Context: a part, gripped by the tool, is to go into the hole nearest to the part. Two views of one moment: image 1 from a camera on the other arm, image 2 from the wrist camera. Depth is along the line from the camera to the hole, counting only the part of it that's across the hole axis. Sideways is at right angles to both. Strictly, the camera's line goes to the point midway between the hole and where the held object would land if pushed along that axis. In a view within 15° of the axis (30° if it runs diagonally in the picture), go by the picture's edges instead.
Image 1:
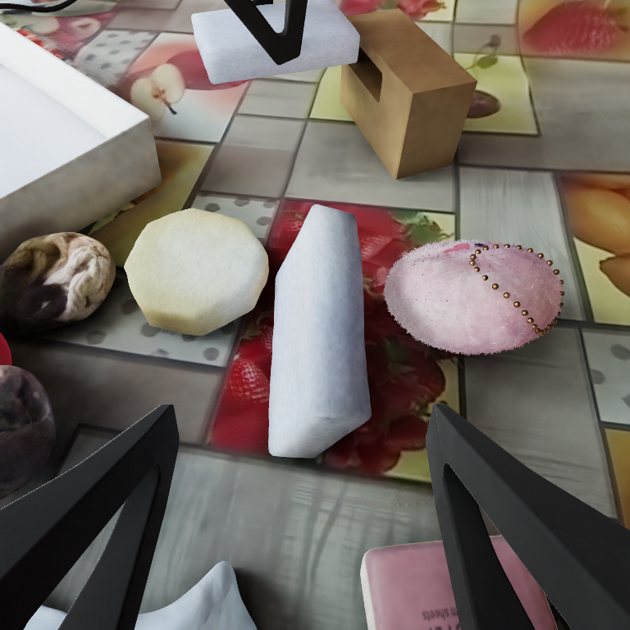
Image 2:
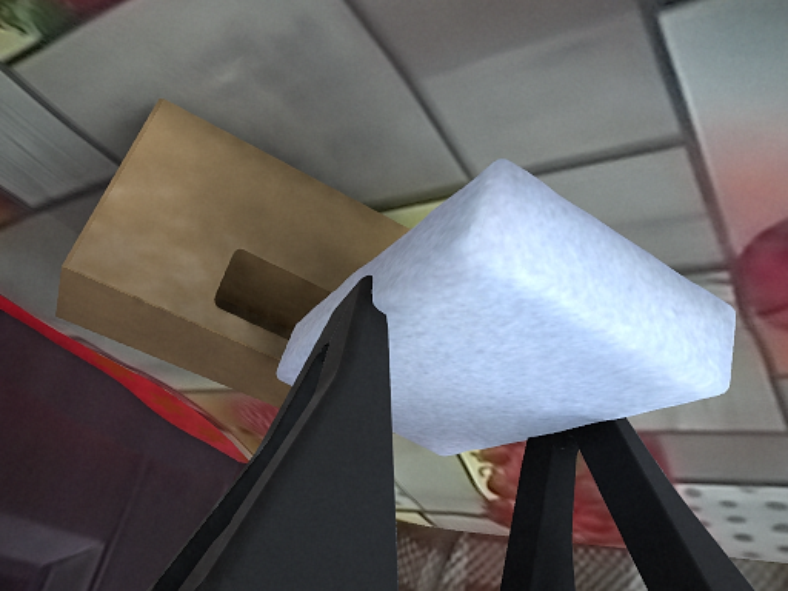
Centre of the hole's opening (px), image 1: (363,68)
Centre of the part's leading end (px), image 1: (344,29)
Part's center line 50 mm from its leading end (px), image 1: (266,39)
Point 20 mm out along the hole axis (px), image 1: (333,73)
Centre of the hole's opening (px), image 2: (314,317)
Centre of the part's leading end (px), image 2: (371,392)
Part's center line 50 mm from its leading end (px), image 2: (477,344)
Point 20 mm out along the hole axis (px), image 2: (343,293)
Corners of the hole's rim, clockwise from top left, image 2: (236,246), (406,327), (390,385), (210,305)
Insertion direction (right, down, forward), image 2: [-0.45, 0.33, 0.83]
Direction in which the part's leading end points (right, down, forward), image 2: [-0.45, 0.31, 0.84]
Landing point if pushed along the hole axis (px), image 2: (361,397)
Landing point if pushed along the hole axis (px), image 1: (354,27)
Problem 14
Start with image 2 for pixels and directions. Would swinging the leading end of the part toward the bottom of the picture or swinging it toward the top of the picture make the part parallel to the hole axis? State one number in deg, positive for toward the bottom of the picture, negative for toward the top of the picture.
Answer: 1
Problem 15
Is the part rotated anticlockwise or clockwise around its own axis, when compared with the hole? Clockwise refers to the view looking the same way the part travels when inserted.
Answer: Clockwise
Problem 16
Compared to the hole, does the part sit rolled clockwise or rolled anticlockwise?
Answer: Clockwise
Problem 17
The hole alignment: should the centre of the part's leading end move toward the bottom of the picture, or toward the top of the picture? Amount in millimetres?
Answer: Up, 20.3 mm
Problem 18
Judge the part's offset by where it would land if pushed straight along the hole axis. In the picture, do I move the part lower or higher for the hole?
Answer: Move it higher in the picture.
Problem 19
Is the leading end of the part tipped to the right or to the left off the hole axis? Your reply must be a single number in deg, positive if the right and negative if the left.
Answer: 0
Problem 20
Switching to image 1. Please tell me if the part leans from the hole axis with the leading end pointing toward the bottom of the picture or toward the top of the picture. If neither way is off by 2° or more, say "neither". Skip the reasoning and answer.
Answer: neither
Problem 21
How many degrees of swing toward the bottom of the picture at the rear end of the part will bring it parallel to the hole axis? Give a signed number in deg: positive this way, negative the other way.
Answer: 1
